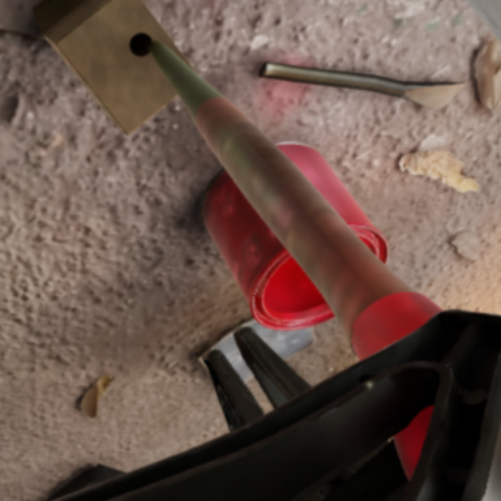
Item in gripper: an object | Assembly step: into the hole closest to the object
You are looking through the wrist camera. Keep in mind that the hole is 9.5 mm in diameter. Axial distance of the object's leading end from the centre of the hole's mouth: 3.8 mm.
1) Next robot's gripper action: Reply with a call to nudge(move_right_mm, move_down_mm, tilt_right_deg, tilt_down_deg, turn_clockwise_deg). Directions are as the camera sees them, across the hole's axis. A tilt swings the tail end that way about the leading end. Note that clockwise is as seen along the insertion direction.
nudge(-4.4, 0.2, 4, -5, 0)
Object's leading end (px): (154, 44)
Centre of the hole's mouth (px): (141, 44)
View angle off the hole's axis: 14°
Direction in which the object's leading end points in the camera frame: [-0.15, -0.24, 0.96]
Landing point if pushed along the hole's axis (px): (151, 44)
